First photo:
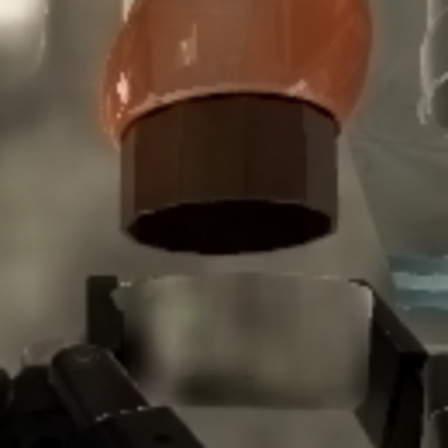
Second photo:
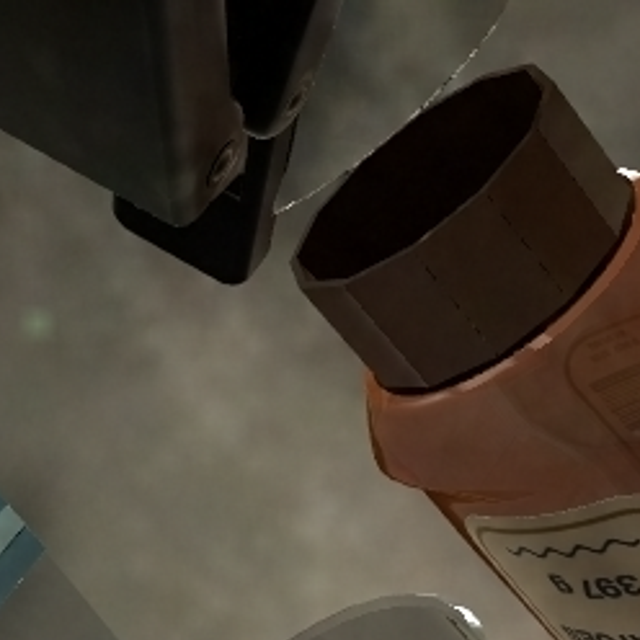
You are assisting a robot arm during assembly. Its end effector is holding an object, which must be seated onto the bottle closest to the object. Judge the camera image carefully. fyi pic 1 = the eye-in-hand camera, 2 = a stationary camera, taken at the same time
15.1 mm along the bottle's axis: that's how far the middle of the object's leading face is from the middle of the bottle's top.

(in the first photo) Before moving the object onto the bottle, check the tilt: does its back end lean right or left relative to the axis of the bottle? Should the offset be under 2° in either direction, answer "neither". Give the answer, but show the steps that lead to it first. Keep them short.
Leading end at (236, 295)
20 mm back along its center line: (235, 388)
If it were straight, that would be at (237, 388)
The difference has a component of 1.2 px left
At about 4.84 px/mm, that's 1.2 / 4.84 = 0.2 mm
Its back end leans asin(0.2 / 20) = 1° that way, so its leading end points right
Answer: neither
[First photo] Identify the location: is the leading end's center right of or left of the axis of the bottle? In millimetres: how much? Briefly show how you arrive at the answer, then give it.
Leading end at (236, 295), bottle at (226, 231)
Gap along the axis ≈ 15.1 mm
Pushed straight on, it lands at (235, 228)
Its miss has a component of 9.9 px right
Scale that way ≈ 4.63 px/mm
Offset = 9.9 / 4.63 = 2.1 mm
Answer: 2.1 mm right
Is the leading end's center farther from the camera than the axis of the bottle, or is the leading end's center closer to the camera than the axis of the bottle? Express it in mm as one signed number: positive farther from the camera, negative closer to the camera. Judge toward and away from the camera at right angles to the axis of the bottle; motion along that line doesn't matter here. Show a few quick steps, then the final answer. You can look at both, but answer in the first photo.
The first photo: leading end at (236, 295), bottle at (226, 231)
The second photo: leading end at (359, 94), bottle at (416, 173)
Let g be the gap along the axis, d the offset away from the first photo's camera, and s the offset to the right in the first photo
s ≈ 2.1 mm
In the first photo it looks 13.9 mm out along the axis: 0.97 g + 0.26 d = 13.9
In the second photo it looks 0.7 mm across the axis (right is positive): -0.8 d - 0.61 s = 0.7
Solving: g = 15.0 mm, d = -2.5 mm
Answer: -2.5
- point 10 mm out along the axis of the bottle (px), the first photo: (226, 275)
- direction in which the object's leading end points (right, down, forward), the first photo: [0.04, -0.99, 0.14]
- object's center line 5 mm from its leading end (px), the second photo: (337, 66)
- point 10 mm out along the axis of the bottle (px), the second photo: (374, 120)
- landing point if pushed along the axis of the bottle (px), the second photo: (424, 175)
